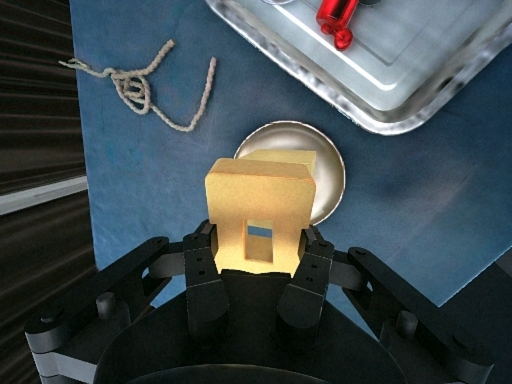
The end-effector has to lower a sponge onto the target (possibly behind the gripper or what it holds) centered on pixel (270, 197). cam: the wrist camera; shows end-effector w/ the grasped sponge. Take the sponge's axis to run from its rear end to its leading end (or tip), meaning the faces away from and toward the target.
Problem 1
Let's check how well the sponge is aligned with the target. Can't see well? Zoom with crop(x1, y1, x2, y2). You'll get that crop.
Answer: crop(130, 110, 360, 340)
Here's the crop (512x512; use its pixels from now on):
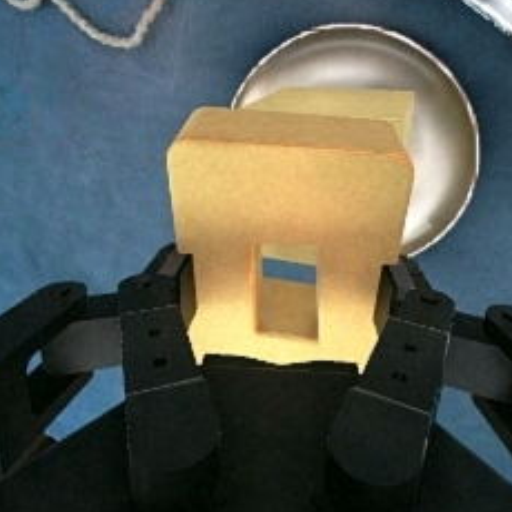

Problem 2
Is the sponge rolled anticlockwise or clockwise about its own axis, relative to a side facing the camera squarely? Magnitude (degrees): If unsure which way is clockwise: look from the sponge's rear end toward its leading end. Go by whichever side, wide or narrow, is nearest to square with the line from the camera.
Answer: 1 deg anticlockwise

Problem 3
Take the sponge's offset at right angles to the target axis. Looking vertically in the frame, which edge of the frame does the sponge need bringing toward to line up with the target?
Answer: The top edge

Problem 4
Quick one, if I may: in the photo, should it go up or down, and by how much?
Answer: Up, 7.7 mm

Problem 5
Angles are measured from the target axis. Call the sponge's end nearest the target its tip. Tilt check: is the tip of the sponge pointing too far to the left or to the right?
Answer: left

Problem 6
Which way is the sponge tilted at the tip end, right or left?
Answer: Left

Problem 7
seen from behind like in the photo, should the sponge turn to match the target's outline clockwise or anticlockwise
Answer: anticlockwise

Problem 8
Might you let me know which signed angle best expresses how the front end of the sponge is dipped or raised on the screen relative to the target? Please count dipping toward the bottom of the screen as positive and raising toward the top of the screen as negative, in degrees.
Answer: -7°

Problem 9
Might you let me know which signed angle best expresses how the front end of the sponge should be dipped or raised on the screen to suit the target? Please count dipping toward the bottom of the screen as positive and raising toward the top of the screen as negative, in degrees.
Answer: +7°

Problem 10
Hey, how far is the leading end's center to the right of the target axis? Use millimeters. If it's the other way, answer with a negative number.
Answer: -1.8

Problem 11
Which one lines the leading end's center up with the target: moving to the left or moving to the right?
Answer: right
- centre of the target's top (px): (311, 195)
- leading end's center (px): (287, 239)
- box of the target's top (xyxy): [231, 109, 404, 280]
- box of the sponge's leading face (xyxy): [190, 104, 398, 341]
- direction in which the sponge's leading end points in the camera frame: [0.05, -0.48, 0.88]
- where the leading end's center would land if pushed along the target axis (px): (307, 211)
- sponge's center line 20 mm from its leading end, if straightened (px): (268, 267)
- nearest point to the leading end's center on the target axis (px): (292, 222)
